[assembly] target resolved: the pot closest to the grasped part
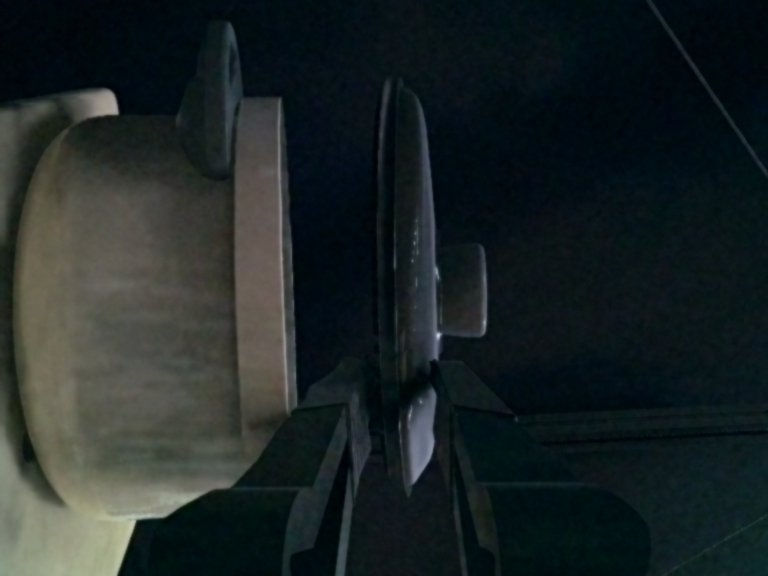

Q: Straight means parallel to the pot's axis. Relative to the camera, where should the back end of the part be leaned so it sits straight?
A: Away from the camera
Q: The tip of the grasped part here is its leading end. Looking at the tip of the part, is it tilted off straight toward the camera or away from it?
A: Away
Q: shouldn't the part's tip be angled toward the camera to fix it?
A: yes
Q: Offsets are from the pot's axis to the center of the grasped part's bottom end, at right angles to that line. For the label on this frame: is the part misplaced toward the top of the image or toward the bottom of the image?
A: Top
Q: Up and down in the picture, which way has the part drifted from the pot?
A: Up
